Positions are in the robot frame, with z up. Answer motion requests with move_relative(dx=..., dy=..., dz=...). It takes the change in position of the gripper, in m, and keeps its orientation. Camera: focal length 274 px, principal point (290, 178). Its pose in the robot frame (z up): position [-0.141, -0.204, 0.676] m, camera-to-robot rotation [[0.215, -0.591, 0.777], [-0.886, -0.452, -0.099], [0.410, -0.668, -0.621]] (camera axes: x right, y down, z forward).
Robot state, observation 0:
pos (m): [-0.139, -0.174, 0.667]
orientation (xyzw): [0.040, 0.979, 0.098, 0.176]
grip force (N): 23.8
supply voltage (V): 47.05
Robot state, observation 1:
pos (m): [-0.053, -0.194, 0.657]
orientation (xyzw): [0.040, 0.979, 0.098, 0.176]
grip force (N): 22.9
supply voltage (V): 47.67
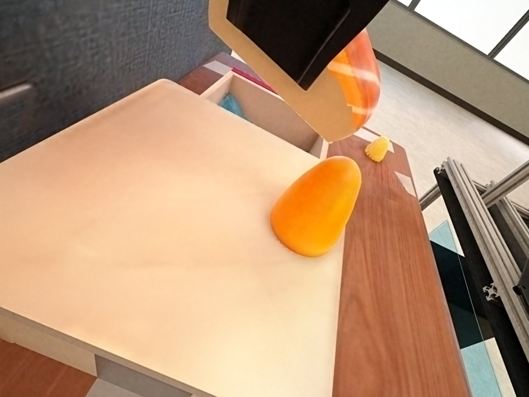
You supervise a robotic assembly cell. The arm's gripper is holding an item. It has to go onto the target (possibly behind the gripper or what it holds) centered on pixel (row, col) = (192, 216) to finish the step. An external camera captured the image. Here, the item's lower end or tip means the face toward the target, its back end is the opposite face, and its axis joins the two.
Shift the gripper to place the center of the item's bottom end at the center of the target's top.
move_relative(dx=0.002, dy=0.008, dz=-0.069)
